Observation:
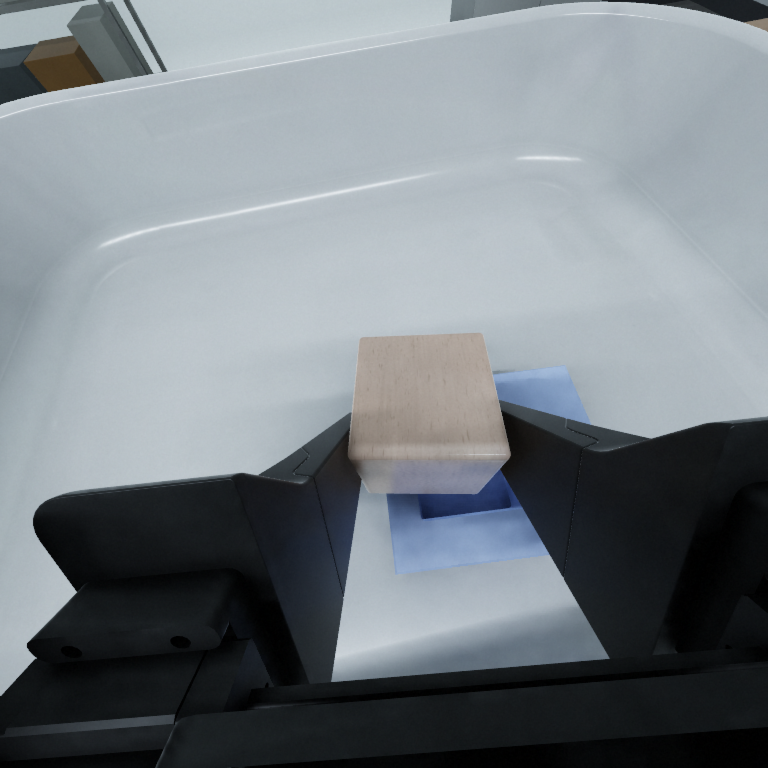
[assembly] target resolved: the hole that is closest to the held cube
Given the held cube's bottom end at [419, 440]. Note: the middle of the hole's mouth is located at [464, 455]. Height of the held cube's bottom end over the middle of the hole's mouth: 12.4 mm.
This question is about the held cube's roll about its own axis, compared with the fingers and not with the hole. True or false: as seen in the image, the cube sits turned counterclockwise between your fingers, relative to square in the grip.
False

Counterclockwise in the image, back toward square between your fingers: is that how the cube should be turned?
Yes

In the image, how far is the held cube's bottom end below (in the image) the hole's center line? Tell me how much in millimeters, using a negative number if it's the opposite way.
-4.8

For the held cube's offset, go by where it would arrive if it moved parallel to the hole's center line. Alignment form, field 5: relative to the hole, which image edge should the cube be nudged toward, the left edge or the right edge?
Right edge

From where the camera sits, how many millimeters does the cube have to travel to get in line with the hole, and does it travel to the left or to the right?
21.7 mm, to the right

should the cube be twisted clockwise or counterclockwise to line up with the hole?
counterclockwise

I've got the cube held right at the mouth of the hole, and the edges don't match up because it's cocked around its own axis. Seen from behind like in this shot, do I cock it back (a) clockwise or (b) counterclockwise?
b

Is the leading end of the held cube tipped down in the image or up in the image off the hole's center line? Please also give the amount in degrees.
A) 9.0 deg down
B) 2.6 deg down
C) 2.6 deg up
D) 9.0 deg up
A

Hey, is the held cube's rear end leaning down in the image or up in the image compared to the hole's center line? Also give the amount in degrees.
9.0 deg up
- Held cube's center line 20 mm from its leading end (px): [421, 421]
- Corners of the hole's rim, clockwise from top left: [404, 412], [500, 399], [534, 507], [421, 521]
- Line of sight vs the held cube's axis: 21.9 deg
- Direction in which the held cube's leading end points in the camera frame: [0.08, 0.55, 0.83]
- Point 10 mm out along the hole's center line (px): [468, 452]
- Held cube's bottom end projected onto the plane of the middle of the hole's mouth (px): [418, 446]
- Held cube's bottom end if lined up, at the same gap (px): [470, 450]
